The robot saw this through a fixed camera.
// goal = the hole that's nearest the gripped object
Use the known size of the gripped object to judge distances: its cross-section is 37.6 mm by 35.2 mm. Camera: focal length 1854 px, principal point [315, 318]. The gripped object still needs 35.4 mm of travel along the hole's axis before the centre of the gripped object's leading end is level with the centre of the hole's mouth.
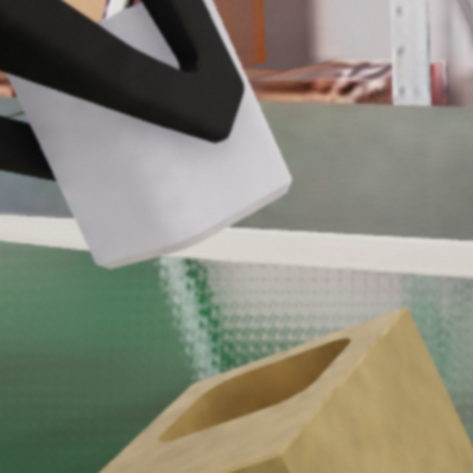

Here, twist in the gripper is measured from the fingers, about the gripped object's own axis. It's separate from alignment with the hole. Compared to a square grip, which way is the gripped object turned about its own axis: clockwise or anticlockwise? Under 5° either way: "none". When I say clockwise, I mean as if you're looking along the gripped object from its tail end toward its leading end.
Clockwise
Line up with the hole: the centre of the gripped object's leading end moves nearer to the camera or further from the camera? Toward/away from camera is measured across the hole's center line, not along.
Nearer
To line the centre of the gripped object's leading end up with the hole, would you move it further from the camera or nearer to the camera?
Nearer
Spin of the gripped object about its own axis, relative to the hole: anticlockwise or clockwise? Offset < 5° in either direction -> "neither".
Clockwise
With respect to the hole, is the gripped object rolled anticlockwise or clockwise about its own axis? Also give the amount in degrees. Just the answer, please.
25° clockwise
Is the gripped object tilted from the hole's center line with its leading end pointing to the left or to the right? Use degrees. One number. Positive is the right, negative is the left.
-1
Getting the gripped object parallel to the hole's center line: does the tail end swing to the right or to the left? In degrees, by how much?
1° left
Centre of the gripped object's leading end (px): [197, 230]
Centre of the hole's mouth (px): [254, 389]
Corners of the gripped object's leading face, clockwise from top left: [90, 275], [203, 212], [306, 183], [189, 250]
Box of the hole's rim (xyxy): [158, 338, 350, 442]
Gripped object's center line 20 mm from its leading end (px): [157, 142]
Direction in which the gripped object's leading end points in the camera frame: [0.40, 0.90, 0.19]
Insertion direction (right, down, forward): [0.42, 0.89, 0.18]
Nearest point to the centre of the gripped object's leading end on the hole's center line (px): [181, 239]
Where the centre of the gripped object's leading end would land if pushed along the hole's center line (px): [269, 378]
